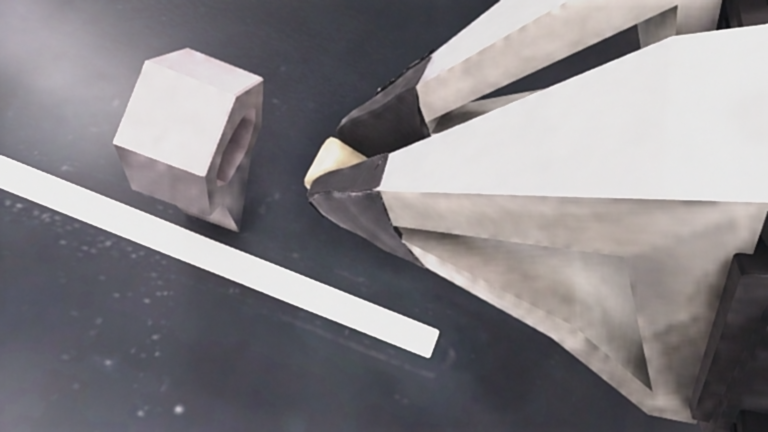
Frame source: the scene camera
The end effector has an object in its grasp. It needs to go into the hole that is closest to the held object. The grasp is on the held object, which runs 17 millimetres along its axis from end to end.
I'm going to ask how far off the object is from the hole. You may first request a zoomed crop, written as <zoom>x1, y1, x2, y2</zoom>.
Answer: <zoom>190, 60, 370, 240</zoom>
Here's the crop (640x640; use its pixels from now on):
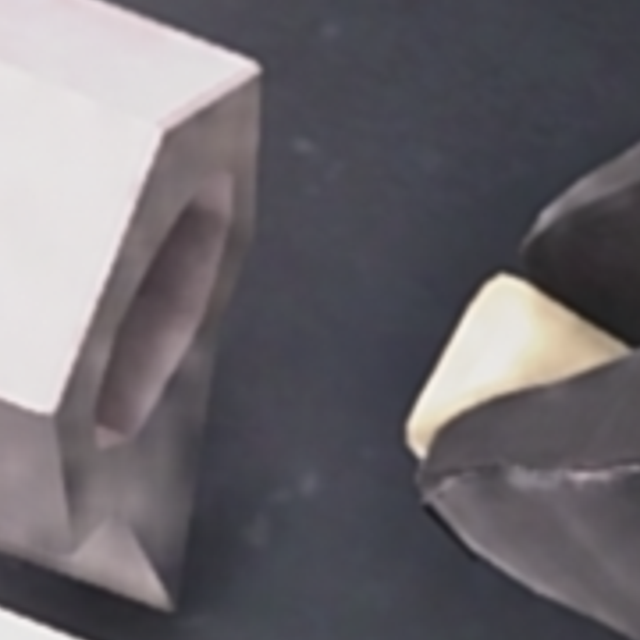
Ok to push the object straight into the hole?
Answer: Not yet. Tilt the object's back end 10 degrees up in the image and 9 degrees closer to the camera, pivoting on its leading end. Shift the object 4.0 mm down in the image and 11.4 mm closer to the camera. Then slide it straight in.
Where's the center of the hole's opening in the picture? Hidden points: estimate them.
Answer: (167, 311)
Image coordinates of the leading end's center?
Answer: (447, 353)
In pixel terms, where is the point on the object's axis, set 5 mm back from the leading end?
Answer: (508, 390)
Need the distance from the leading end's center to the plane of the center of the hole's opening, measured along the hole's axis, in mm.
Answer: 16.1 mm
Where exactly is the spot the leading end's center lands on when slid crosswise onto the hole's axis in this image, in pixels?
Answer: (411, 404)
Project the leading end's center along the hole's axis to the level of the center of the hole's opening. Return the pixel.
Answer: (229, 269)
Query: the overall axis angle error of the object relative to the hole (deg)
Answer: 14 degrees
